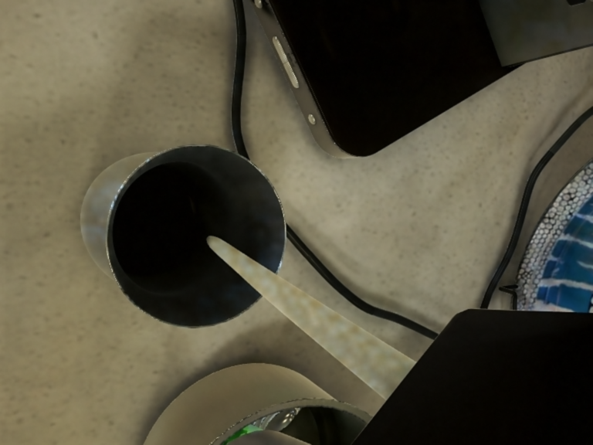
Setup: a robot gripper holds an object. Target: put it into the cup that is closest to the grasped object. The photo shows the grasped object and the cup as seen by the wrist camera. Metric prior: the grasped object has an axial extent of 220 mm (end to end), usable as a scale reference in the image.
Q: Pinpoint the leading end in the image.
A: (209, 239)

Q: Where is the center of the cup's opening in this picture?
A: (202, 236)

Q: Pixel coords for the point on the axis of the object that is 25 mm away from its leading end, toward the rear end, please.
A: (219, 246)

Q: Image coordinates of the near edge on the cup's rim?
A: (112, 208)

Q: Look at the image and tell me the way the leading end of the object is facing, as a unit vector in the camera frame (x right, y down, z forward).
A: [-0.30, -0.08, 0.95]

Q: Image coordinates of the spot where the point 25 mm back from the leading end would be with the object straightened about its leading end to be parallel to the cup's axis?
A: (227, 244)

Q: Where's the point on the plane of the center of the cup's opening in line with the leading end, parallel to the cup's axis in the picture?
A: (201, 236)

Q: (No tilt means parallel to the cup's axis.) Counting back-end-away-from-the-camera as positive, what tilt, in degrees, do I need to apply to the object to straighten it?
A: 6.3 degrees

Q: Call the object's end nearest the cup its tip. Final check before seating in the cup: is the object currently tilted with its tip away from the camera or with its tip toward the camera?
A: It is tilted with its tip 6.3° away from the camera.

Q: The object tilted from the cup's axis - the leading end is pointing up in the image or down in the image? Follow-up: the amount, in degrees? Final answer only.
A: 3.5° up

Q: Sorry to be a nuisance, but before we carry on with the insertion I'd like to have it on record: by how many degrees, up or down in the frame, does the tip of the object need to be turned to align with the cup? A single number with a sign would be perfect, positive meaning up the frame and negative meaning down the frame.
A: -3.5°
